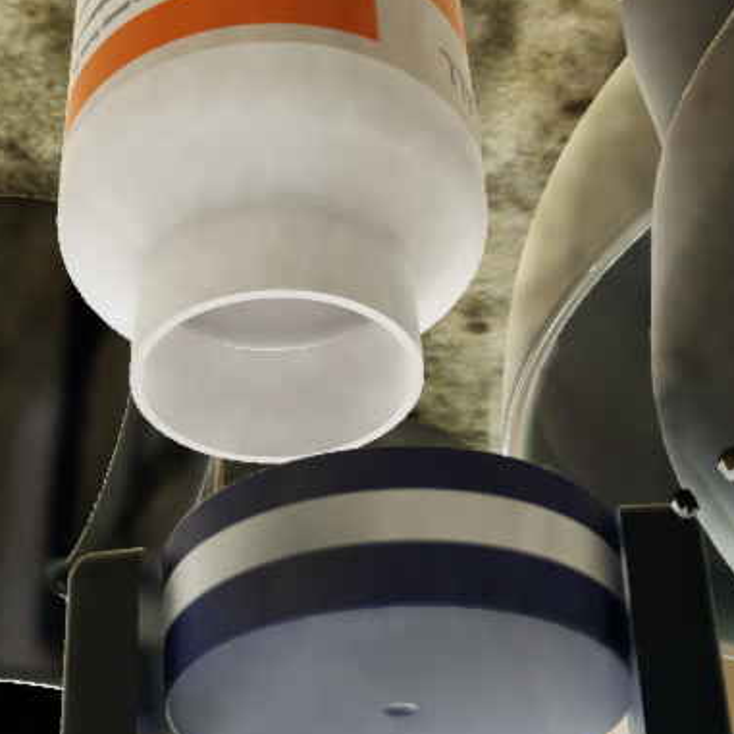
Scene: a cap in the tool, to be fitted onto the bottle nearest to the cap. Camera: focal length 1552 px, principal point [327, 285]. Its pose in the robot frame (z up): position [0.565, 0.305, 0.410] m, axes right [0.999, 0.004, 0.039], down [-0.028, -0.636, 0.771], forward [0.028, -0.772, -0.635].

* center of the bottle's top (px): [277, 382]
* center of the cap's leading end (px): [392, 563]
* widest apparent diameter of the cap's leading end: 461 px
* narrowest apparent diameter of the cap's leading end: 218 px
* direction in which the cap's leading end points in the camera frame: [-0.03, -0.79, 0.61]
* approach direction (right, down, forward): [-0.04, -0.77, 0.64]
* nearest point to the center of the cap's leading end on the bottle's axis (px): [283, 647]
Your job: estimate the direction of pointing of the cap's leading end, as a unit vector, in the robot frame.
[0.01, 0.03, -1.00]
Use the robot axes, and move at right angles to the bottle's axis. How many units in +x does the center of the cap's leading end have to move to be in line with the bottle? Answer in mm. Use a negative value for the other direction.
-9.8
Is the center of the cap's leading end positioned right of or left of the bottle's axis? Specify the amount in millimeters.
right, 10.2 mm
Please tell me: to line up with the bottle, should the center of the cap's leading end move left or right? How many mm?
left, 10.2 mm
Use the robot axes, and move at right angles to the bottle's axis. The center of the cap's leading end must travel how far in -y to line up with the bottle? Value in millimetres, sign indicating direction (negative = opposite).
15.4
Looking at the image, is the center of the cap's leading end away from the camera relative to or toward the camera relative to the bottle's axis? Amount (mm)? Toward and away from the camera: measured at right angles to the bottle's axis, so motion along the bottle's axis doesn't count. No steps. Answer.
toward, 15.1 mm
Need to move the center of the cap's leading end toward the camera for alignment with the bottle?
no
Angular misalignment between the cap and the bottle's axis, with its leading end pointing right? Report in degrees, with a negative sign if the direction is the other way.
1
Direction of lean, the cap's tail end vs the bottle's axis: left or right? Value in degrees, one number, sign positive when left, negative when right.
1
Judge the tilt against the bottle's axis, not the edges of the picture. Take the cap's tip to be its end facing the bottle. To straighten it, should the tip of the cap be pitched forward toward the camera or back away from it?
The tip should be pitched back away from the camera.
